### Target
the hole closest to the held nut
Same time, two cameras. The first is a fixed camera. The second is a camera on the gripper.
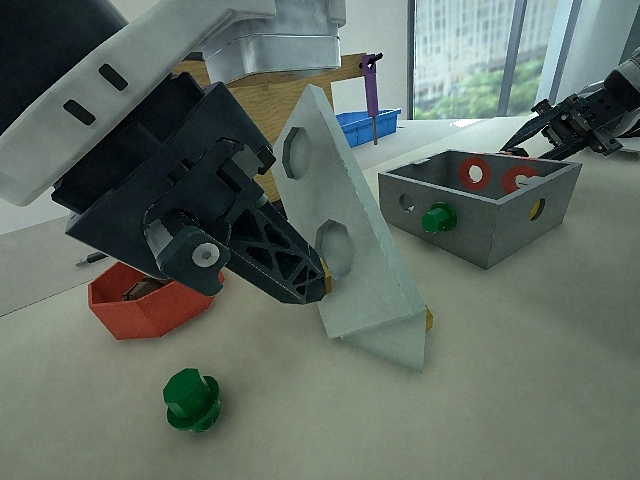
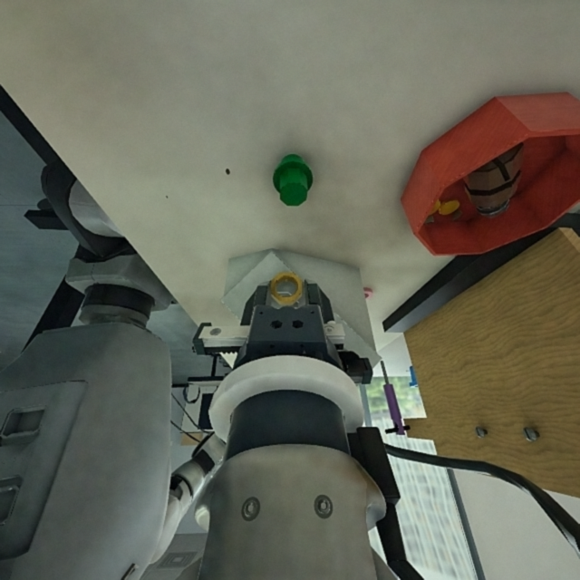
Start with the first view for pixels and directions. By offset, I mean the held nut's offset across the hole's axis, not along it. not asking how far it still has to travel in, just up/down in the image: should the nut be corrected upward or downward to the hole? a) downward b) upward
b
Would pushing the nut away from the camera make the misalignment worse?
Yes
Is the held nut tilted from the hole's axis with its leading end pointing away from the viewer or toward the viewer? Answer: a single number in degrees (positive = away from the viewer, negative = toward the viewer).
-5
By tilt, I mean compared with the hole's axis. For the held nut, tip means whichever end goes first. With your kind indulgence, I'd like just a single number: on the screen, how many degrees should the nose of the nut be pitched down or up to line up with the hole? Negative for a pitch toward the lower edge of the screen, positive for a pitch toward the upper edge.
-13°
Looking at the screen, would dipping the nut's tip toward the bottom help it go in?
Yes
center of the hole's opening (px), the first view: (332, 249)
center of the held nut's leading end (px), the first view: (316, 273)
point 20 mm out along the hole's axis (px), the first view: (303, 253)
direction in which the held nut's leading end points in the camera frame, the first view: [0.77, -0.32, 0.55]
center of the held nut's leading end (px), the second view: (286, 290)
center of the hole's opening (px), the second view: (280, 309)
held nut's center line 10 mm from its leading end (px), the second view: (286, 286)
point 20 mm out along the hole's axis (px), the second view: (280, 308)
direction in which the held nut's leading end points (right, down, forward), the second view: [0.01, 0.39, 0.92]
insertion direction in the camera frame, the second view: [-0.02, 0.15, 0.99]
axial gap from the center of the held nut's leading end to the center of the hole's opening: 4.7 mm
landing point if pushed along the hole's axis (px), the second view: (286, 291)
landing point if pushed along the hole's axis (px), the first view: (322, 272)
